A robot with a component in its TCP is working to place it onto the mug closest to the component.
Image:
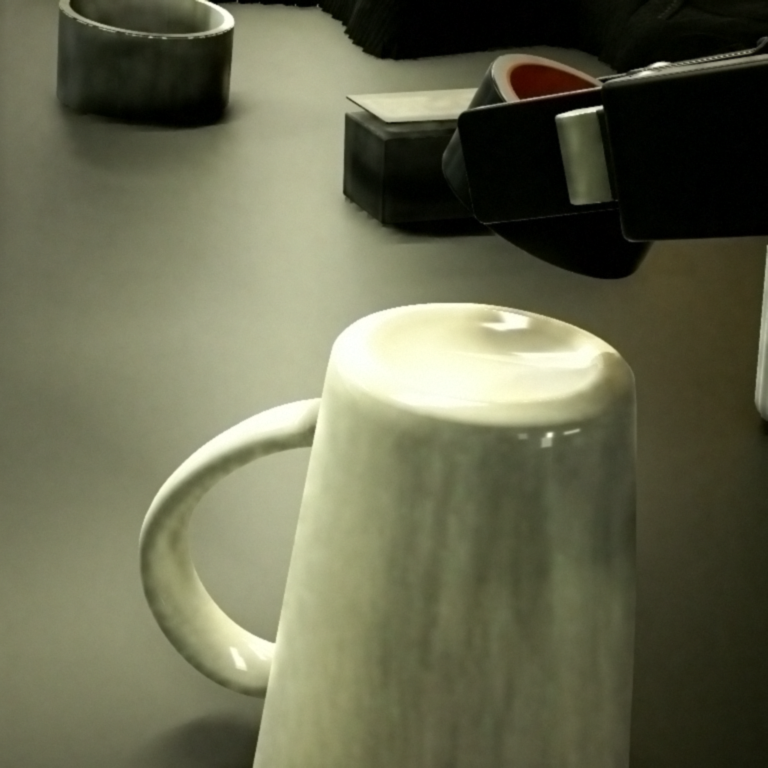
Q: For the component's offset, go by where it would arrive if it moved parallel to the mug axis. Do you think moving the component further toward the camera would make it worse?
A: No
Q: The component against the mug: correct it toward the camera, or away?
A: toward the camera
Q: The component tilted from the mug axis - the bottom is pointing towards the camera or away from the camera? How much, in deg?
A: 6° away
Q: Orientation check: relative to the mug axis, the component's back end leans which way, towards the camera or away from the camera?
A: towards
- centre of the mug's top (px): (484, 350)
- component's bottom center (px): (541, 210)
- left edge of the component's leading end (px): (440, 158)
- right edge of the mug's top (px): (622, 366)
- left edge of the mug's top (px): (346, 334)
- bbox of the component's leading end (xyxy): [440, 143, 639, 280]
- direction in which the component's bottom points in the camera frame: [-0.44, 0.75, 0.49]
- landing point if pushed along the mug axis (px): (529, 305)
